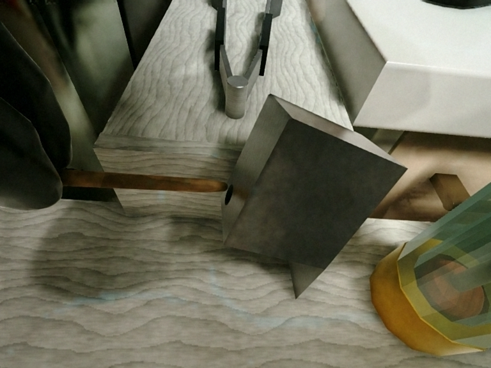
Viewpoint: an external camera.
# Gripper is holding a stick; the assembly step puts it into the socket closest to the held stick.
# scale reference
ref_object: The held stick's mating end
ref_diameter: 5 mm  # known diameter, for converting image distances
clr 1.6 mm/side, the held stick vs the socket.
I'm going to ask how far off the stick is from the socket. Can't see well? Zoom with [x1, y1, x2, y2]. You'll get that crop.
[160, 120, 260, 220]
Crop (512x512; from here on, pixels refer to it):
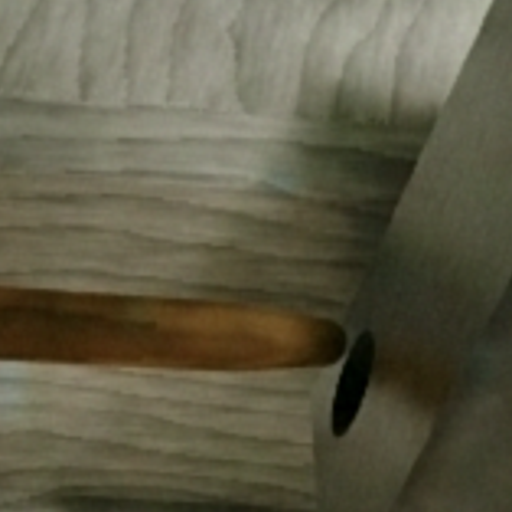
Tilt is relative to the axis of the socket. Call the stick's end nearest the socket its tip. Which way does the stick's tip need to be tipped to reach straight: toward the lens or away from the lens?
Toward the lens, by 5.5°.
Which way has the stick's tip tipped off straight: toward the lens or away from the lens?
Away from the lens, by 5.5°.
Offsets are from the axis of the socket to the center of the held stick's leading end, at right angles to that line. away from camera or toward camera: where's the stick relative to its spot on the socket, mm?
away from camera, 2.0 mm
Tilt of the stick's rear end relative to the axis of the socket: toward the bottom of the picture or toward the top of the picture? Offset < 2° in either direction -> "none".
Down
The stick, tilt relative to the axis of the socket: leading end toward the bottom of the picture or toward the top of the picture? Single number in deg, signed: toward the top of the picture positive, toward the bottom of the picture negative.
13.4
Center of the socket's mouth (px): [352, 382]
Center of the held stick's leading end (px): [345, 343]
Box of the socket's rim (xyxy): [331, 328, 374, 437]
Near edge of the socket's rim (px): [366, 387]
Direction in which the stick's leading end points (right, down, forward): [0.92, 0.06, 0.39]
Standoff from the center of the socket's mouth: 0.8 mm
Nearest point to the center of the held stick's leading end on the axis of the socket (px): [341, 379]
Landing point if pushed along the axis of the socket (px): [356, 347]
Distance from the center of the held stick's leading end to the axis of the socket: 3.3 mm
